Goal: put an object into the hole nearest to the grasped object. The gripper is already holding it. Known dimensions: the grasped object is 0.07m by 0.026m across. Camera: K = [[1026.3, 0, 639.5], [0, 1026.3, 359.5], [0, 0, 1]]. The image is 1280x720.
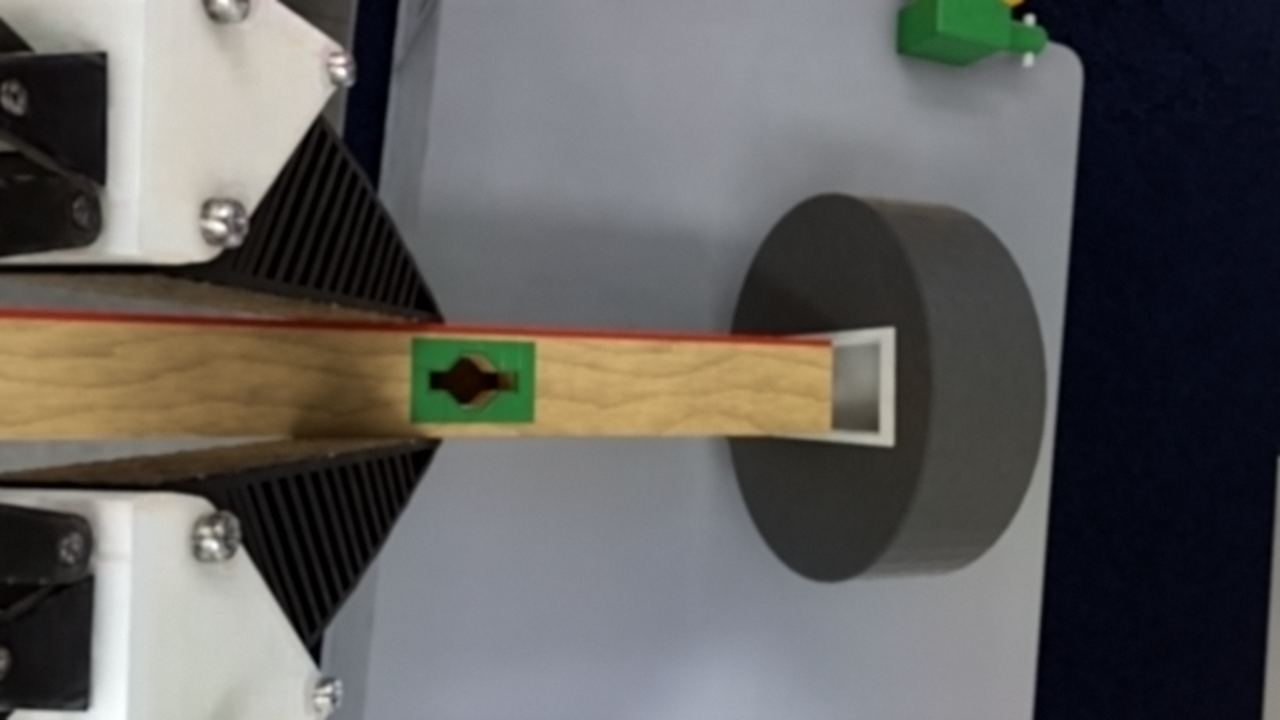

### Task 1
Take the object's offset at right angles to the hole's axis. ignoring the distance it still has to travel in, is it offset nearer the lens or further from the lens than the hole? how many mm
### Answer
further from the lens, 9 mm

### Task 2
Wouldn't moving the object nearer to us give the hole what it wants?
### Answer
Yes
